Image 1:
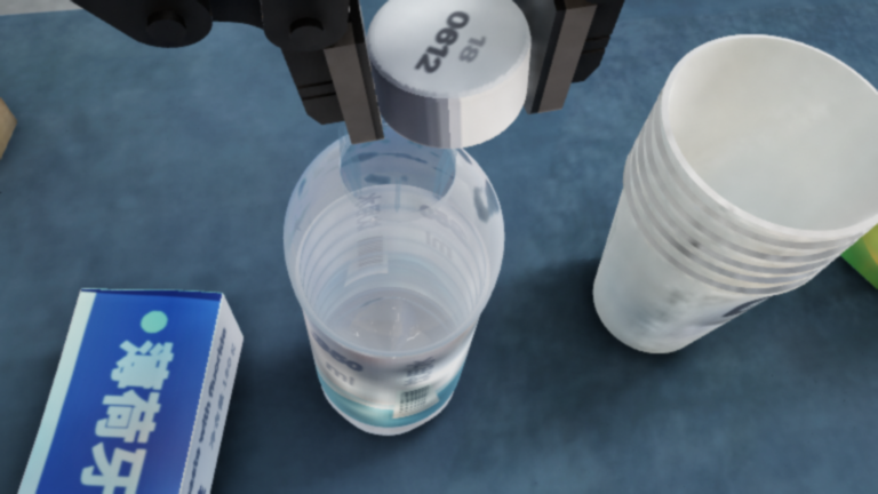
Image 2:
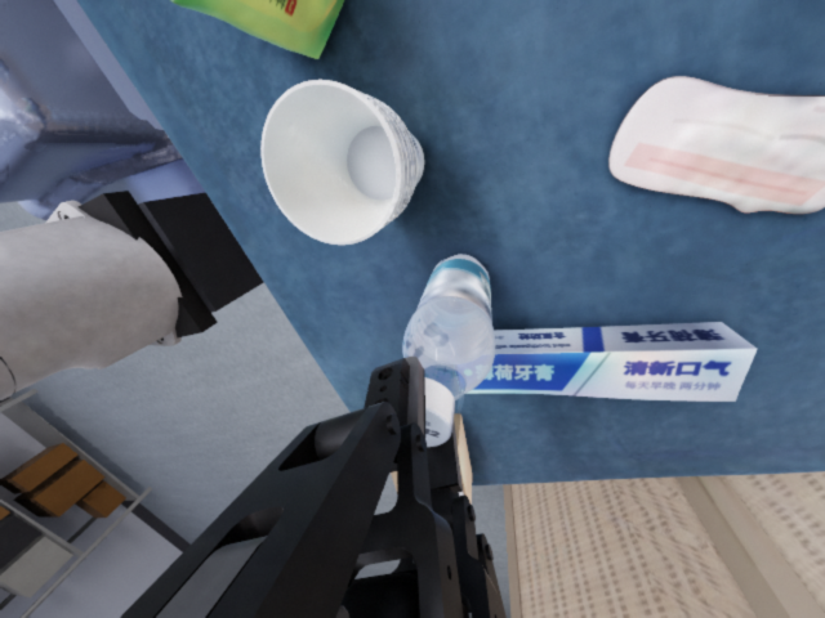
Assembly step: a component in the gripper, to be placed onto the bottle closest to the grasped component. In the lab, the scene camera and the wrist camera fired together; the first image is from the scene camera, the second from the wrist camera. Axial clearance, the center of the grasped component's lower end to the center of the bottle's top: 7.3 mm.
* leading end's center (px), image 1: (450, 92)
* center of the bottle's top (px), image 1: (399, 129)
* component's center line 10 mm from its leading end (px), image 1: (448, 56)
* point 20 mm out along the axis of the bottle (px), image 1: (402, 63)
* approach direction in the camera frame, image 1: [-0.07, 0.47, 0.88]
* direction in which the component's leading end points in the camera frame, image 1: [0.04, 0.50, 0.87]
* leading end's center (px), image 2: (422, 397)
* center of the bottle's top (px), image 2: (438, 401)
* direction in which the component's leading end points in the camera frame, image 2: [0.21, -0.57, 0.79]
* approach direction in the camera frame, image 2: [0.21, -0.47, 0.86]
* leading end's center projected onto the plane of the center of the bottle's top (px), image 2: (425, 386)
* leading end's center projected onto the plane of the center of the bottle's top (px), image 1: (447, 114)

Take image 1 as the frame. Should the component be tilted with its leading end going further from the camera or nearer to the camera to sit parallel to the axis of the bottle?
further

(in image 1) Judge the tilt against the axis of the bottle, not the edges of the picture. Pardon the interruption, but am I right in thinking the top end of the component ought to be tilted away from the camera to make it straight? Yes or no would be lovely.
No

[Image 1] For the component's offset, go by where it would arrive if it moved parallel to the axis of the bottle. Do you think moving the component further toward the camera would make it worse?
No

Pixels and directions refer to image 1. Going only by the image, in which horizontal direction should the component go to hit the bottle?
Leftward

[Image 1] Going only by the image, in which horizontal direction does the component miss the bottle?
Rightward

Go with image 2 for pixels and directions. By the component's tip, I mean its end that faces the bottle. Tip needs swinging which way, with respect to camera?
Away from the camera.

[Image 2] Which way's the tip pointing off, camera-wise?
Toward the camera.

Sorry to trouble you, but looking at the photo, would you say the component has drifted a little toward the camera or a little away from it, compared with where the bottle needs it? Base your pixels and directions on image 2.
toward

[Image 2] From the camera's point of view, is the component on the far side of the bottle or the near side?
The near side
